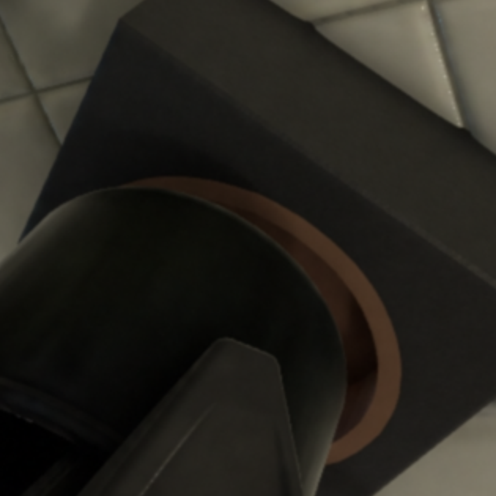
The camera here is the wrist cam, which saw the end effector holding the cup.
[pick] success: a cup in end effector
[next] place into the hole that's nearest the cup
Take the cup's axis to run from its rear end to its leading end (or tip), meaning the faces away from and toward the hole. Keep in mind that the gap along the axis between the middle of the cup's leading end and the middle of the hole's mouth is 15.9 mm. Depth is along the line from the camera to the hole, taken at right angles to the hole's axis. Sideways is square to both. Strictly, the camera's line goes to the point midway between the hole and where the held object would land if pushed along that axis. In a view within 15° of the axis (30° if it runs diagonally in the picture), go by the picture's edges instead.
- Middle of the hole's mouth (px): (218, 335)
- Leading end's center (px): (183, 325)
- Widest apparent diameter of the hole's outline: 325 px
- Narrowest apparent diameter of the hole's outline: 224 px
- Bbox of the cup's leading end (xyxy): [41, 183, 344, 446]
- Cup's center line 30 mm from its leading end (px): (116, 428)
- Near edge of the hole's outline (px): (289, 231)
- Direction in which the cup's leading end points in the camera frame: [0.39, -0.51, 0.76]
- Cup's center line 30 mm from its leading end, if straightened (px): (113, 427)
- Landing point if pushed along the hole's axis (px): (214, 280)

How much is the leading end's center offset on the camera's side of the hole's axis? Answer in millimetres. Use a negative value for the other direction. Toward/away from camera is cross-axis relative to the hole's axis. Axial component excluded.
13.9

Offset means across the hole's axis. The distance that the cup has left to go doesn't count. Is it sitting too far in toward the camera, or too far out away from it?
Too far in toward the camera

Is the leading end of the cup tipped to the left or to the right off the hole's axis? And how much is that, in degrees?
Left, 1 deg
